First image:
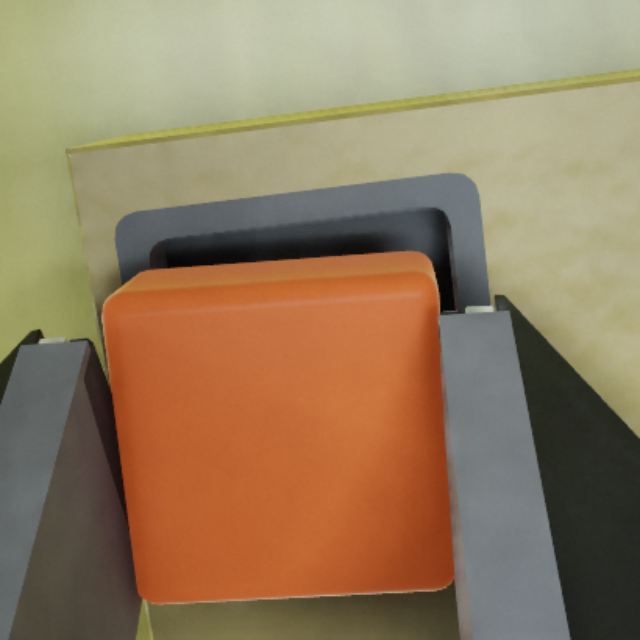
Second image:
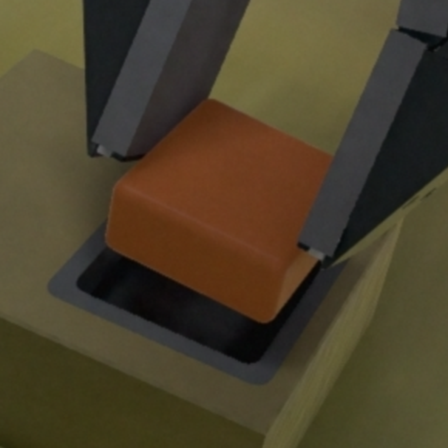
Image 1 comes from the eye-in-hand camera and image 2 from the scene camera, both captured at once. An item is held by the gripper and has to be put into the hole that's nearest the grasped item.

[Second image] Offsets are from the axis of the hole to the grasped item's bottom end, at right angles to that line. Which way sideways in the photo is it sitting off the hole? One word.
right
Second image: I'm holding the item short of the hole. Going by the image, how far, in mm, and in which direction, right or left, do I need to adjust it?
2.3 mm, left
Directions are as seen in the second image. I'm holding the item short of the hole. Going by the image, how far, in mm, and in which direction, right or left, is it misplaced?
2.3 mm, right
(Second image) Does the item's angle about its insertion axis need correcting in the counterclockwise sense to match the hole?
Yes.
